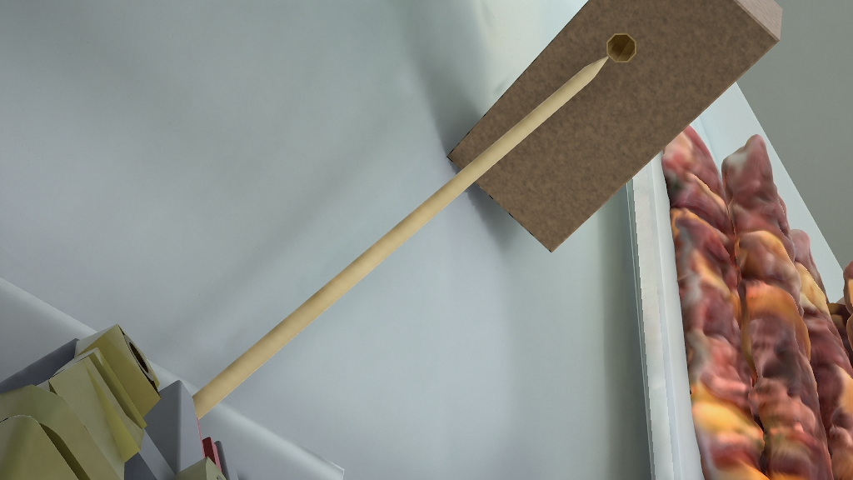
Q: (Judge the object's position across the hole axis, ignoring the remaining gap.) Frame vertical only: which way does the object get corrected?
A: Toward the bottom
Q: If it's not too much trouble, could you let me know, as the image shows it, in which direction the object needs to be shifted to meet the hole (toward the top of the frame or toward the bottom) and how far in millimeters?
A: Toward the bottom of the frame, 0.8 mm
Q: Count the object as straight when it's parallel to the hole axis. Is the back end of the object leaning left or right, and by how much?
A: Left, 17°
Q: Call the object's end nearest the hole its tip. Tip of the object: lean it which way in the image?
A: Left
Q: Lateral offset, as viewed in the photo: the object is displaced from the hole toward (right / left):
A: Left
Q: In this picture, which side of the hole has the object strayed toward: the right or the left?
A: It has strayed toward the left.
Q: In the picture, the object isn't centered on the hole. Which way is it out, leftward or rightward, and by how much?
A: Leftward, 1.7 mm
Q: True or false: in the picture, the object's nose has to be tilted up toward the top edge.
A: False
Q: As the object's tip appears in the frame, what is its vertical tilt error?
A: Tip tilted up
